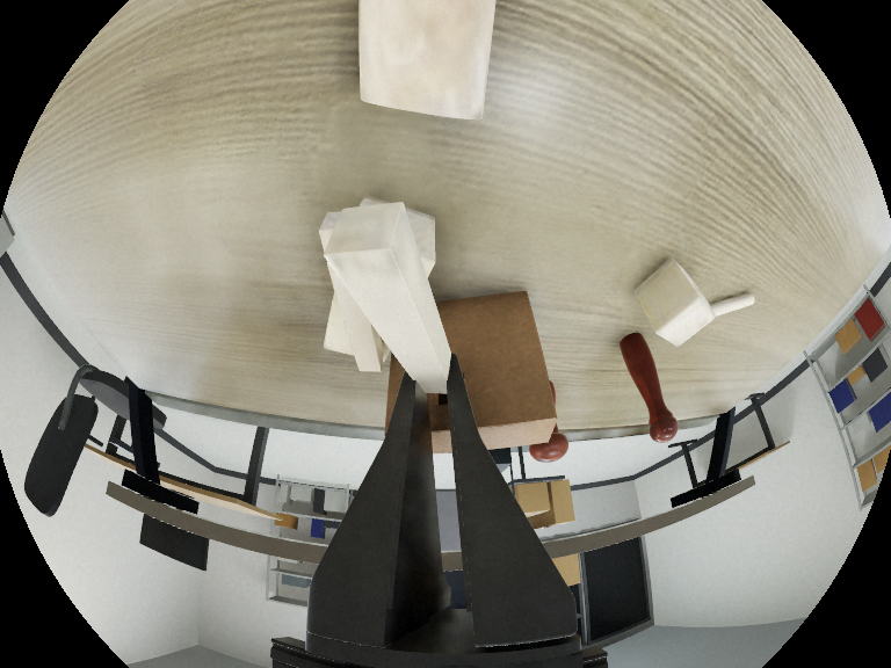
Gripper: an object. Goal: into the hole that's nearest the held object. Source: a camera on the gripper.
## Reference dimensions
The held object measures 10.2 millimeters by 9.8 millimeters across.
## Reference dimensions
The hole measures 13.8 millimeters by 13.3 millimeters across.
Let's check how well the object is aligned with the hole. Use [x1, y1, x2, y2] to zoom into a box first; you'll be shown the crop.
[380, 280, 580, 480]
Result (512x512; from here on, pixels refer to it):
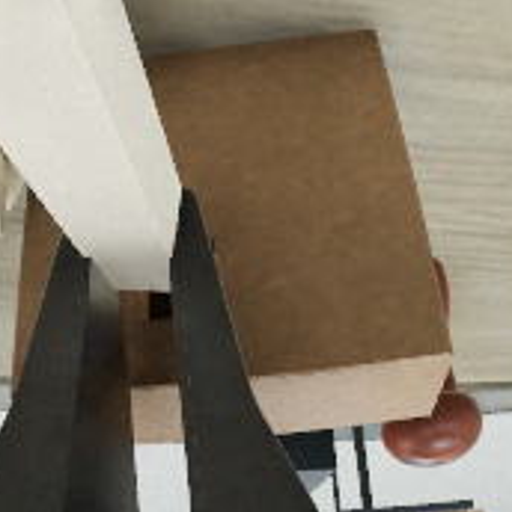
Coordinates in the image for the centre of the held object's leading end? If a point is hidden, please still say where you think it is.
[150, 255]
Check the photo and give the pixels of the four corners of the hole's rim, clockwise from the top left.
[128, 246], [214, 237], [219, 313], [127, 321]
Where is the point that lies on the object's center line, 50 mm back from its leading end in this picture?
[43, 43]
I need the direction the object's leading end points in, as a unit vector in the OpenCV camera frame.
[0.14, 0.44, 0.89]
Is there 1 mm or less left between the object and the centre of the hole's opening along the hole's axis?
no
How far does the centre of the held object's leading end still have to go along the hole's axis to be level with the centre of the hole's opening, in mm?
20.0 mm
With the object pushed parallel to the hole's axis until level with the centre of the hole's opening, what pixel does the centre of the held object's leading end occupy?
[174, 321]
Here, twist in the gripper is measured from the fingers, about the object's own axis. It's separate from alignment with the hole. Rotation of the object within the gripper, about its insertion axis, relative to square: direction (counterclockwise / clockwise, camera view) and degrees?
clockwise, 8°
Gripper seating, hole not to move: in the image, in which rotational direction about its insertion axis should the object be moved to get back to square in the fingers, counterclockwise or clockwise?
Counterclockwise
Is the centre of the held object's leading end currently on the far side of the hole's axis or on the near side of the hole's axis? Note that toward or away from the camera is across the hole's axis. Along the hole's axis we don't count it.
near side
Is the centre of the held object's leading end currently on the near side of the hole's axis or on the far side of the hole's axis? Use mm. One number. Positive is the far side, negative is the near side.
-7.0
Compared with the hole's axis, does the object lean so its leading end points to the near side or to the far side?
far side
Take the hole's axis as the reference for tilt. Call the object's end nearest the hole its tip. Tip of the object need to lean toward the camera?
Yes
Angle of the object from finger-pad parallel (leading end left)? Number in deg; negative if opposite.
0
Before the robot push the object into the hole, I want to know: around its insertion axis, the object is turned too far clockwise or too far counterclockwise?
Too far clockwise
